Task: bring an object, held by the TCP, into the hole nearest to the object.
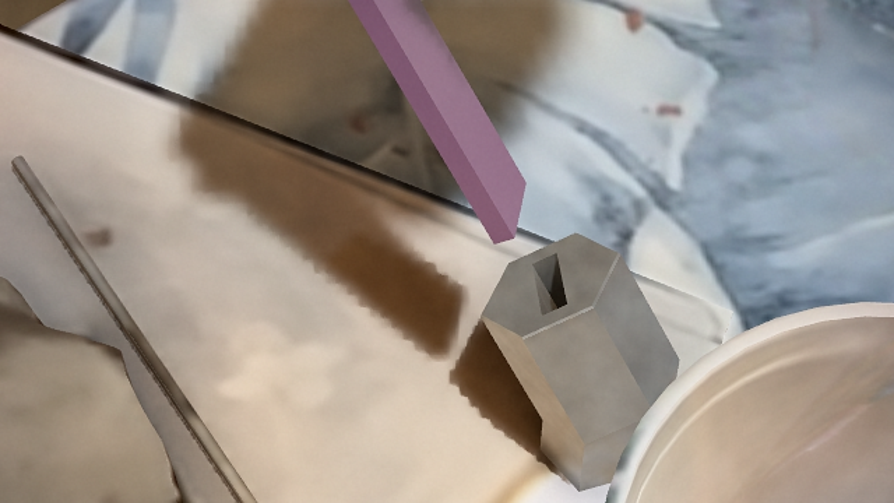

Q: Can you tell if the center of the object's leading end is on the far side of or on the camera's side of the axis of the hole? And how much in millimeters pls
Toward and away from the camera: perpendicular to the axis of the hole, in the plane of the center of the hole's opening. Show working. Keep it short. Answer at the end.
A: Leading end at (510, 213), hole at (549, 283)
Gap along the axis ≈ 26.4 mm
Pushed straight in, it lands at (560, 300)
Its miss has a component of 19.5 px towards the camera
Scale that way ≈ 2.45 px/mm
Offset = 19.5 / 2.45 = 8.0 mm
Answer: camera's side, 8.0 mm
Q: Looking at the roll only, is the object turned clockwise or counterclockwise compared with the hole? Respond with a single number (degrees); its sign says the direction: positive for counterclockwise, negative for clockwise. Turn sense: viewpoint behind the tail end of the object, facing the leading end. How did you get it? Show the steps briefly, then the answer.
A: Across its leading end, its midline runs from (500, 216) to (520, 210)
Matched to the hole, that would run from (500, 218) to (520, 208)
So it's rolled about 15° clockwise
Answer: -15
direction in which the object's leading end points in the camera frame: [0.44, 0.73, 0.52]
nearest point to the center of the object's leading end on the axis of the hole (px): (499, 197)
